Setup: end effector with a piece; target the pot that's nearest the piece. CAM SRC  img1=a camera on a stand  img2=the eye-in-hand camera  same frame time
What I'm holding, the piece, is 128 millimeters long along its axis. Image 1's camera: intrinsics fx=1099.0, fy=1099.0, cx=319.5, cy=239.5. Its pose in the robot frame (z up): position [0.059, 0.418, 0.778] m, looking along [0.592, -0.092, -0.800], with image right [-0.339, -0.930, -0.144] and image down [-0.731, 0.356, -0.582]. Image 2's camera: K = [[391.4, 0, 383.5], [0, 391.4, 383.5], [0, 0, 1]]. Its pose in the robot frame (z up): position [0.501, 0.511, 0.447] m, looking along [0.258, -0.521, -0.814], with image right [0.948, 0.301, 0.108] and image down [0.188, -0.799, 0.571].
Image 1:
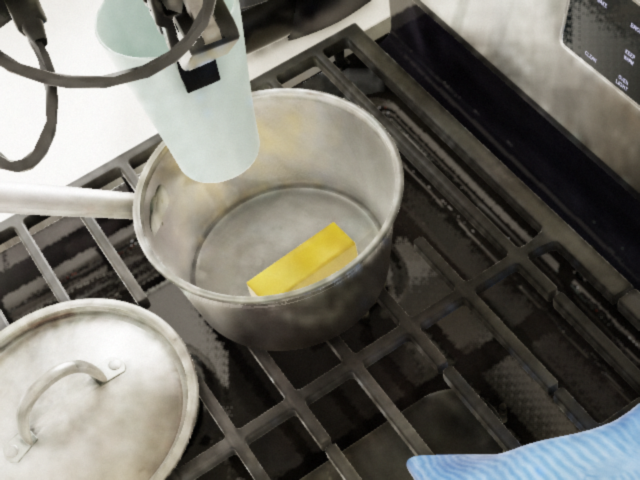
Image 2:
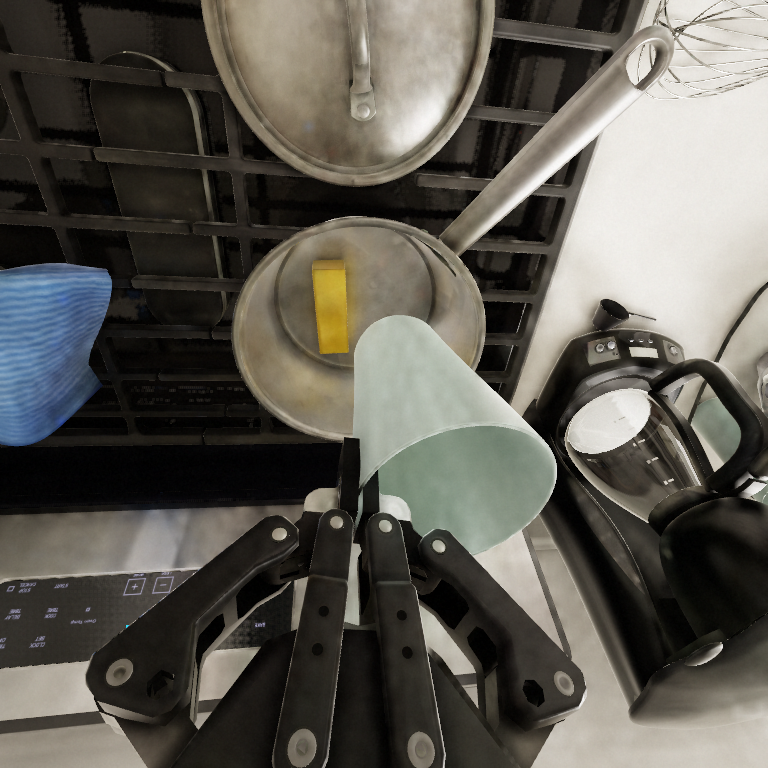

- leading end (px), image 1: (219, 153)
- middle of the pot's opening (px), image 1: (266, 187)
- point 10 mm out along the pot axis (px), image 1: (263, 178)
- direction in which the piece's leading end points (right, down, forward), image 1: [0.19, 0.62, 0.76]
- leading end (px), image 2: (395, 352)
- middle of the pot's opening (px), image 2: (363, 350)
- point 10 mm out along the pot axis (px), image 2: (364, 357)
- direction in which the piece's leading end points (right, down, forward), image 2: [-0.17, -0.56, 0.81]
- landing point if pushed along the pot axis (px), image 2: (389, 329)
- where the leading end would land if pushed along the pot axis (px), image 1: (230, 184)
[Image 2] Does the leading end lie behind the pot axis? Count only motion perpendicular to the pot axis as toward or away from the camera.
no
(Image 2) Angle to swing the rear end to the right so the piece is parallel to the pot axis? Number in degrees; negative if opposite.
-4
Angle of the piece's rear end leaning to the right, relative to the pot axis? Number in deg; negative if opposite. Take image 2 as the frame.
4
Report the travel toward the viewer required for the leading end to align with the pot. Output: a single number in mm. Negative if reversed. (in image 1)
13
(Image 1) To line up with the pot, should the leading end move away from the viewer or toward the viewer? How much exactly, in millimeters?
toward, 13 mm
